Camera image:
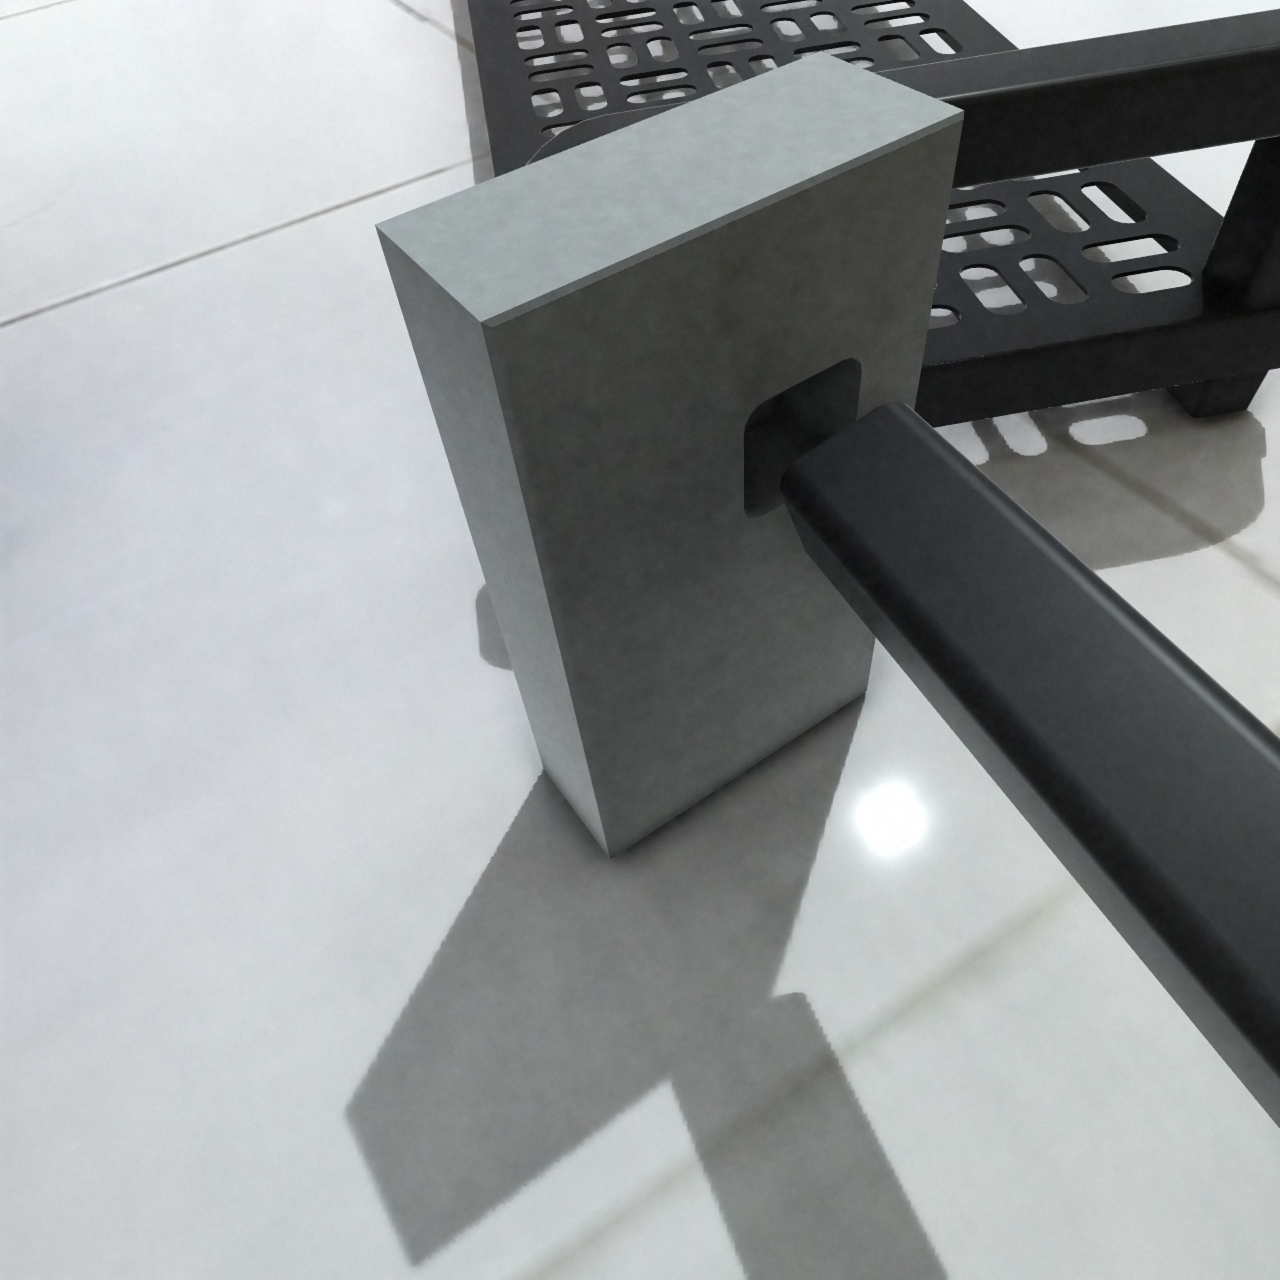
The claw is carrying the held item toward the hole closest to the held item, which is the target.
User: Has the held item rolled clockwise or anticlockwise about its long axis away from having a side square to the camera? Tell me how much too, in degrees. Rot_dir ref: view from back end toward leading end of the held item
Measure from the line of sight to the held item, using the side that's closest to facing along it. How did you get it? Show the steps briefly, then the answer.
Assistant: Across its leading end, its midline runs from (791, 521) to (915, 441)
Square to the camera, that would run from (799, 531) to (909, 428)
So it's rolled about 16° clockwise
Final answer: Clockwise, 16 deg
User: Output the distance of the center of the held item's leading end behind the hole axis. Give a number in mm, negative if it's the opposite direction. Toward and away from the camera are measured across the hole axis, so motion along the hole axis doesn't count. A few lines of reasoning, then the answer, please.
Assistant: Leading end at (853, 481), hole at (801, 440)
Gap along the axis ≈ 14.5 mm
Pushed straight in, it lands at (792, 434)
Its miss has a component of 11.6 px toward the viewer
Scale that way ≈ 3.51 px/mm
Offset = 11.6 / 3.51 = 3.3 mm
Final answer: -3.3
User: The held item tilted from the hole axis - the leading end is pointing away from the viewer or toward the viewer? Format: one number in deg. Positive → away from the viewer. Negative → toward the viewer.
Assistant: 10
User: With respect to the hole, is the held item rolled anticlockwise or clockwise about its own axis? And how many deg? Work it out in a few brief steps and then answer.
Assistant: Across its leading end, its midline runs from (791, 521) to (915, 441)
Matched to the hole, that would run from (788, 505) to (916, 457)
So it's rolled about 18° anticlockwise
Final answer: Anticlockwise, 18 deg
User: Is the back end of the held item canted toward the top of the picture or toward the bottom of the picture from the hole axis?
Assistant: Down
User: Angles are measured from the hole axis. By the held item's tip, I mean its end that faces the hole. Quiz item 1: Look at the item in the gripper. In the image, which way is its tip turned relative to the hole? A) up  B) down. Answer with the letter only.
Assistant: A
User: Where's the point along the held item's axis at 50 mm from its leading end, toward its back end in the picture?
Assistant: (1071, 711)
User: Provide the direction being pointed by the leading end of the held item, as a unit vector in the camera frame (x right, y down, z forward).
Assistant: [-0.38, -0.66, 0.65]
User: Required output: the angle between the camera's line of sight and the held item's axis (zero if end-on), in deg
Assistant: 50 deg
